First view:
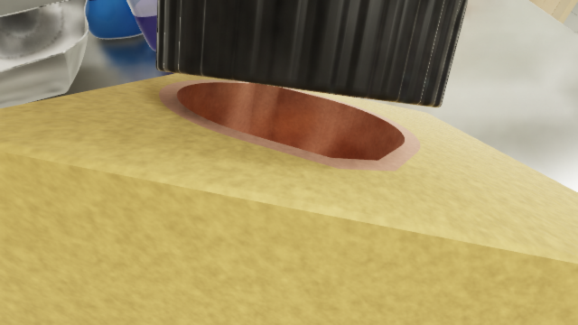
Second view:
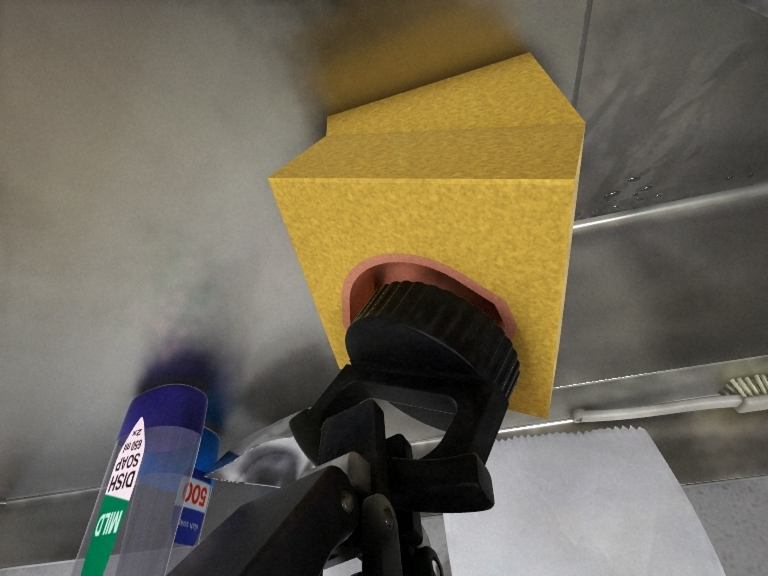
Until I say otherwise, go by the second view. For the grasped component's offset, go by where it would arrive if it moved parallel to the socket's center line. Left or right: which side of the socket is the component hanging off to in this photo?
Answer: right

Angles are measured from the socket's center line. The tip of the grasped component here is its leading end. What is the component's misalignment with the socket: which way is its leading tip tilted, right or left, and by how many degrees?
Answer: Right, 6 degrees

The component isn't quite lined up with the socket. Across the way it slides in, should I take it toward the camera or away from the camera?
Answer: away

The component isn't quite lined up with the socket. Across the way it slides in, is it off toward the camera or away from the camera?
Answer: toward

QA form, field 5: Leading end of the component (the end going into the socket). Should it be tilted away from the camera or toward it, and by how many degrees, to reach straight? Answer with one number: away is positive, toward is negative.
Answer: 7°

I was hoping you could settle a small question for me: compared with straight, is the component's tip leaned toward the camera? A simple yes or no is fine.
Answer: Yes
